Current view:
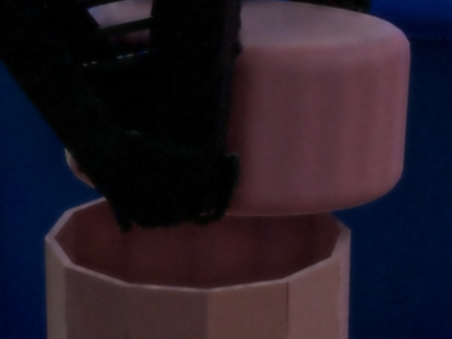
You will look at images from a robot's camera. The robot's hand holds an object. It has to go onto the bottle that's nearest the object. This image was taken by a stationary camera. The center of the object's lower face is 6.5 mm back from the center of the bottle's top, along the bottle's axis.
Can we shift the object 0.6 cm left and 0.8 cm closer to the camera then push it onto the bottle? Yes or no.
No. Tilt the object's rear end 3° left and 6° closer to the camera, pivoting on its leading end. Then make that move, and guide it straight on.

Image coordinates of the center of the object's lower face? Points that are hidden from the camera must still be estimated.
x=234, y=177

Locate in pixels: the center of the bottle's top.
x=198, y=233

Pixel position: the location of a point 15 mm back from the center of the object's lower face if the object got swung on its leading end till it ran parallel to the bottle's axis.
x=234, y=88

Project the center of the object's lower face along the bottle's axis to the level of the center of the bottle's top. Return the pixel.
x=234, y=215

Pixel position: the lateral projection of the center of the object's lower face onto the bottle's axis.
x=198, y=195
